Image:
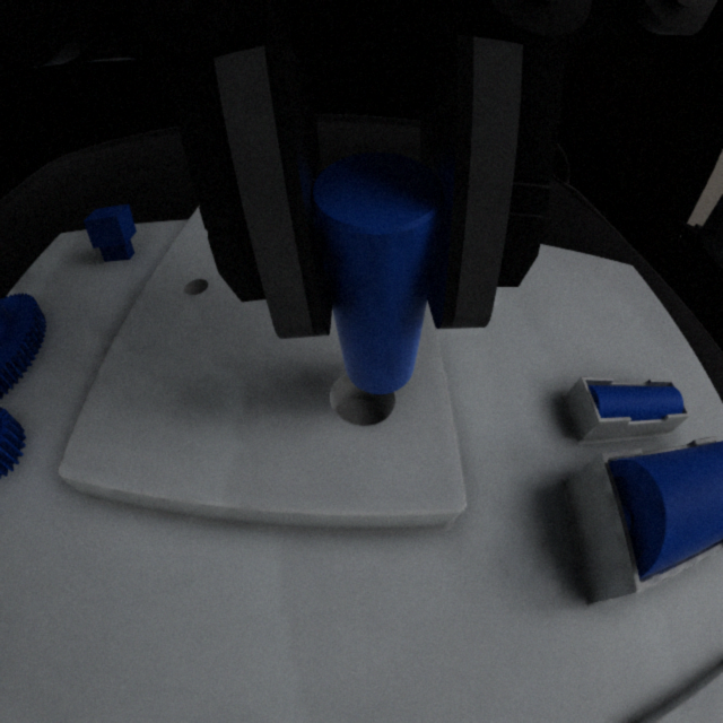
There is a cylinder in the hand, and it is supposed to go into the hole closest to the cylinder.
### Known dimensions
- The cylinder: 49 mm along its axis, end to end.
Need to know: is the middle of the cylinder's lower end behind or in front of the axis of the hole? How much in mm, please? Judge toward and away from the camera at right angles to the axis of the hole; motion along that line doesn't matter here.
0.6 mm behind

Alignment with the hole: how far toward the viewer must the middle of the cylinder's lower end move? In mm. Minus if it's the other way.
+0.6

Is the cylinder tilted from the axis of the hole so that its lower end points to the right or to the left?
Right

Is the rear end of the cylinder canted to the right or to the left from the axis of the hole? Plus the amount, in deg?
5° left

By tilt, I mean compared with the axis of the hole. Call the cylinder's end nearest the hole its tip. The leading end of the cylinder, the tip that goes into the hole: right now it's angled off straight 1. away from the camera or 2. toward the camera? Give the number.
1

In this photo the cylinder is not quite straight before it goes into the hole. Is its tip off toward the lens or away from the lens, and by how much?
Away from the lens, 16°

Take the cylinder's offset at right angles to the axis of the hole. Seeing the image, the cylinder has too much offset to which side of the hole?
The right

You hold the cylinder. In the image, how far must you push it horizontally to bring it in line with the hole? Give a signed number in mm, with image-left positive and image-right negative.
+2.6 mm
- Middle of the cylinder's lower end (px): (379, 362)
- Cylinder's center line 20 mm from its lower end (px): (379, 315)
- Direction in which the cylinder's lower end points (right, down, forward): [0.05, 0.43, 0.90]
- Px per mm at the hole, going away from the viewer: 3.2
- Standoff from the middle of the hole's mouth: 14.0 mm
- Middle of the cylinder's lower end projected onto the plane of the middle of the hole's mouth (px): (373, 397)
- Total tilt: 17°
